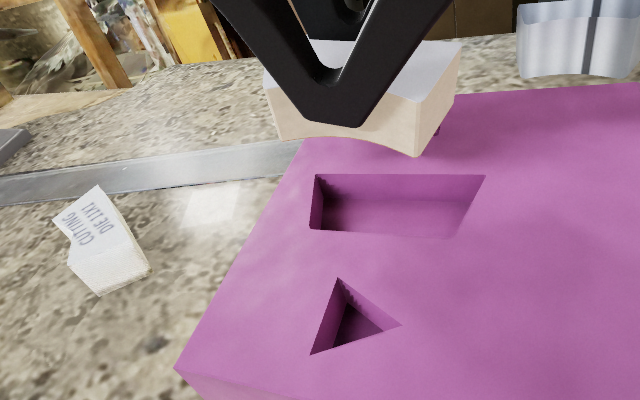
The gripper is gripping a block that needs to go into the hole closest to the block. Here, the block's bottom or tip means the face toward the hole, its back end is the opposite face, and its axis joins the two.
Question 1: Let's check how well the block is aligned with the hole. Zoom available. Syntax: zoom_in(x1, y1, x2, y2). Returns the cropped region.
zoom_in(250, 0, 590, 340)
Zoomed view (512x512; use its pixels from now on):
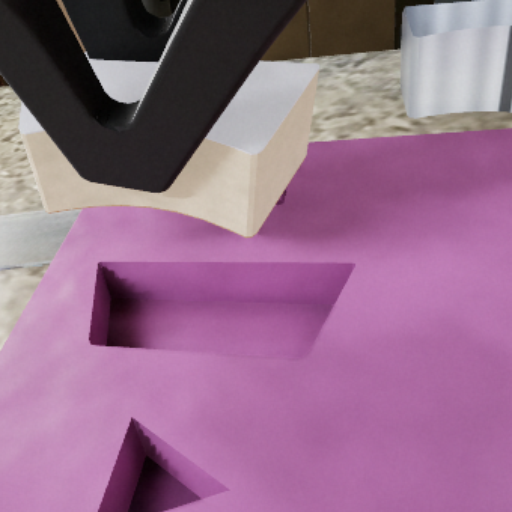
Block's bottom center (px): (158, 181)
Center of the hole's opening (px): (203, 303)
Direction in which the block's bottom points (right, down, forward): [0.14, 0.57, 0.81]
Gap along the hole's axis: 22.3 mm
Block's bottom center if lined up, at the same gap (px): (181, 205)
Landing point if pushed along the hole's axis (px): (181, 276)

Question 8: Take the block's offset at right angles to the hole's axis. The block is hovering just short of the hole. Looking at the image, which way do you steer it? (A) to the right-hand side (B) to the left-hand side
A

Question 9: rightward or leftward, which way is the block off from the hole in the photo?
leftward

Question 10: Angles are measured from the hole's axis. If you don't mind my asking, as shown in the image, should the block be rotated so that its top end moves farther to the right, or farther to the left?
Its top end should move 5.9° farther to the left.

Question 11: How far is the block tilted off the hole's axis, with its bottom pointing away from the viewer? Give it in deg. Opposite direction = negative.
13.9

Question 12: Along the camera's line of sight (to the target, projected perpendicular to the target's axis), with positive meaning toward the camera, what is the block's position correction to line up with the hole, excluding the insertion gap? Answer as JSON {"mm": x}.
{"mm": 9.2}

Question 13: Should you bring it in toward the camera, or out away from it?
In toward the camera
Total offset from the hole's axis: 9.7 mm
